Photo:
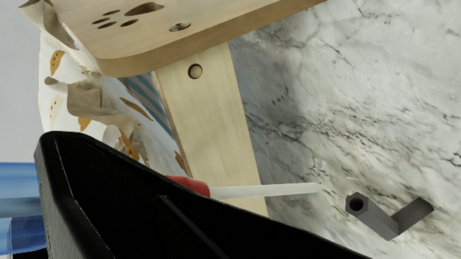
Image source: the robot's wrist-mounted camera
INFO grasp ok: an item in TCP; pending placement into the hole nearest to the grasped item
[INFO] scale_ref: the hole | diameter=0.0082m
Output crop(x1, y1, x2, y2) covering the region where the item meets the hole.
crop(270, 120, 390, 240)
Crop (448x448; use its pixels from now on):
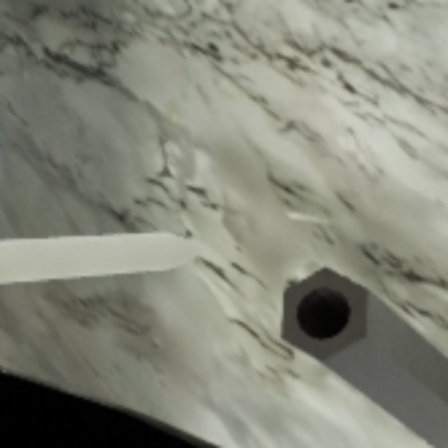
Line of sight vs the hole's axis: 29°
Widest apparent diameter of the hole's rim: 55 px
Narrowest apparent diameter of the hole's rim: 50 px
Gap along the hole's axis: 34.1 mm
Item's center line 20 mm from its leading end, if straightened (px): [126, 192]
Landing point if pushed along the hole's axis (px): [303, 329]
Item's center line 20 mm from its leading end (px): [115, 254]
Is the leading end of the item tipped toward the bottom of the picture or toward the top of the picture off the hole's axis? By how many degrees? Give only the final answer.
21° up
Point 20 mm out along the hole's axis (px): [265, 267]
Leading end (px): [199, 248]
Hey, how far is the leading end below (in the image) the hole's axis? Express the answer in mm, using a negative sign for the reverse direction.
1.7
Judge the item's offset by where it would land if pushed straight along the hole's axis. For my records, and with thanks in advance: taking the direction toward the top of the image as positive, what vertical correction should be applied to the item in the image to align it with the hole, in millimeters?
+1.7 mm
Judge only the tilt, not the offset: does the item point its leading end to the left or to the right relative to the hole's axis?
Right
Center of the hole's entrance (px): [323, 313]
